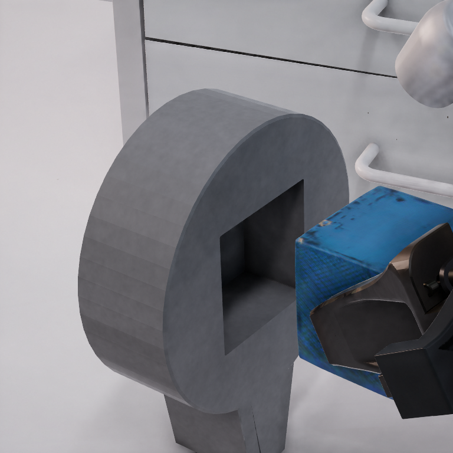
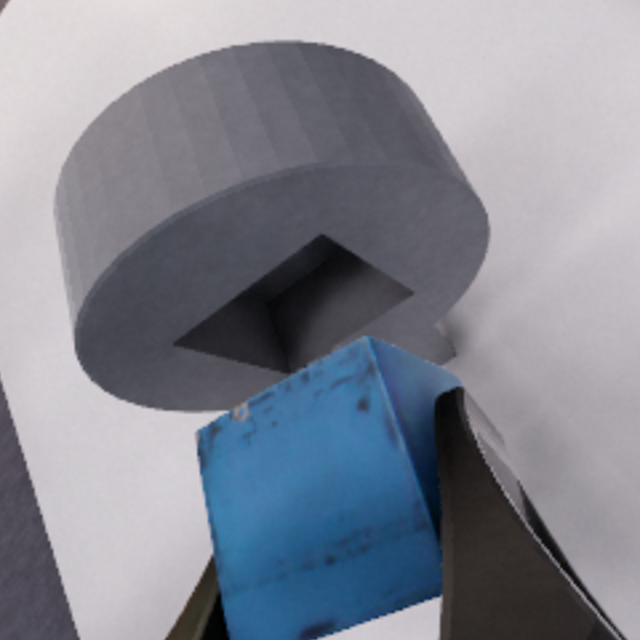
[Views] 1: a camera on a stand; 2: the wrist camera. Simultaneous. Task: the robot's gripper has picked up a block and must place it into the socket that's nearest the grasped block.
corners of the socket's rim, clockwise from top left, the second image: (170, 344), (321, 233), (415, 293), (290, 374)
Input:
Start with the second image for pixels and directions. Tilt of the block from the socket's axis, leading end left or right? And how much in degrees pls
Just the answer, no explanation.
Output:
right, 3.9°
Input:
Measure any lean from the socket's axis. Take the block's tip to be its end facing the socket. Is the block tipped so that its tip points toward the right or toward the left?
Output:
Its tip points toward the right.
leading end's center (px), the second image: (336, 400)
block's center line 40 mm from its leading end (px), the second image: (384, 564)
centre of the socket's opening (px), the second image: (303, 316)
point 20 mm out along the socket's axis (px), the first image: (308, 282)
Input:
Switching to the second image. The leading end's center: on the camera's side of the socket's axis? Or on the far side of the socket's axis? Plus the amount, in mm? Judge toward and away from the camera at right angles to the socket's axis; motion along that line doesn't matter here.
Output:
camera's side, 8.1 mm
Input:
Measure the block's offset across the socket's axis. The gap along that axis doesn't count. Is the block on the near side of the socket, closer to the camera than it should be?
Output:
Yes
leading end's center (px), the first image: (338, 270)
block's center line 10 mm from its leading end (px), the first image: (360, 278)
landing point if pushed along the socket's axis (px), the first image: (270, 245)
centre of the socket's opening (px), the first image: (264, 266)
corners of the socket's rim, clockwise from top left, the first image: (219, 236), (303, 178), (304, 293), (224, 356)
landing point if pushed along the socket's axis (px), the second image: (299, 302)
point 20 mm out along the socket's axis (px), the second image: (325, 377)
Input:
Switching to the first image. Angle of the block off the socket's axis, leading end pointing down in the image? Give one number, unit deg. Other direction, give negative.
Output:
-1.1
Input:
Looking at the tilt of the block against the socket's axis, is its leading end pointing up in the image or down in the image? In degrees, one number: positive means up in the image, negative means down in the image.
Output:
1.1
